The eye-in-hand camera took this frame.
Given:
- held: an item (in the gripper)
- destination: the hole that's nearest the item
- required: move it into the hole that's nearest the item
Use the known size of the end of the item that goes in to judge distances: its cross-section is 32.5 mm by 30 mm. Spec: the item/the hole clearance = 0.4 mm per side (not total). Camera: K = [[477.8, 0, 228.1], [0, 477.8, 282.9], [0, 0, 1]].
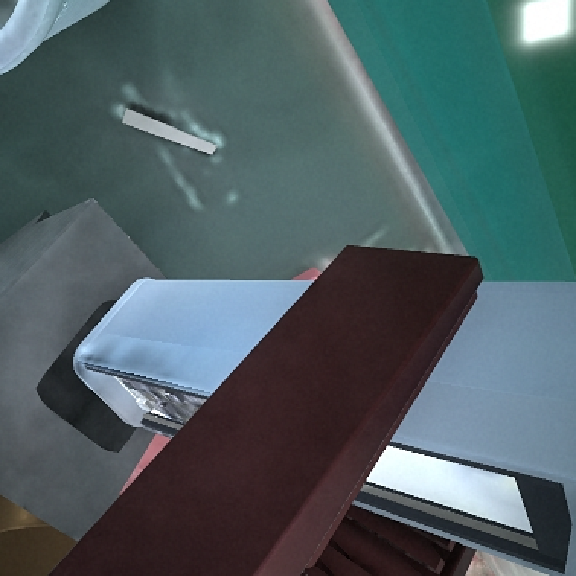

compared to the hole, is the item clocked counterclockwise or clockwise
clockwise
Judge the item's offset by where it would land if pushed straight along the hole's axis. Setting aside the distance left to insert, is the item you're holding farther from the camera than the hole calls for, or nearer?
Farther
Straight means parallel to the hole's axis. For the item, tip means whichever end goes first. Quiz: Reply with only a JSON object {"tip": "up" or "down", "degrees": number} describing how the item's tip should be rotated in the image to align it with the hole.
{"tip": "down", "degrees": 4.1}
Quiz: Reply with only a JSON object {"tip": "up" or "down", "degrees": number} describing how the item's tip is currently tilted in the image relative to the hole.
{"tip": "up", "degrees": 4.1}
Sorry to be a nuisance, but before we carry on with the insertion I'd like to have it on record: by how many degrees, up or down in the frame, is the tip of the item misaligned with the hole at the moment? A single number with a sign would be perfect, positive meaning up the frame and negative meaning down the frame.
+4.1°
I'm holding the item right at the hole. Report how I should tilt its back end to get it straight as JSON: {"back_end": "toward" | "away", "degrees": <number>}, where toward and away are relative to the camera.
{"back_end": "toward", "degrees": 5.0}
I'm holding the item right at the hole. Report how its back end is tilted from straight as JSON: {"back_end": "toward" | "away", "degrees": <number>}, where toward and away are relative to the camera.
{"back_end": "away", "degrees": 5.0}
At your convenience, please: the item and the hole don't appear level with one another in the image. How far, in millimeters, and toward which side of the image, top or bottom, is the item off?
Toward the top, 7 mm
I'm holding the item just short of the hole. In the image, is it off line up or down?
up
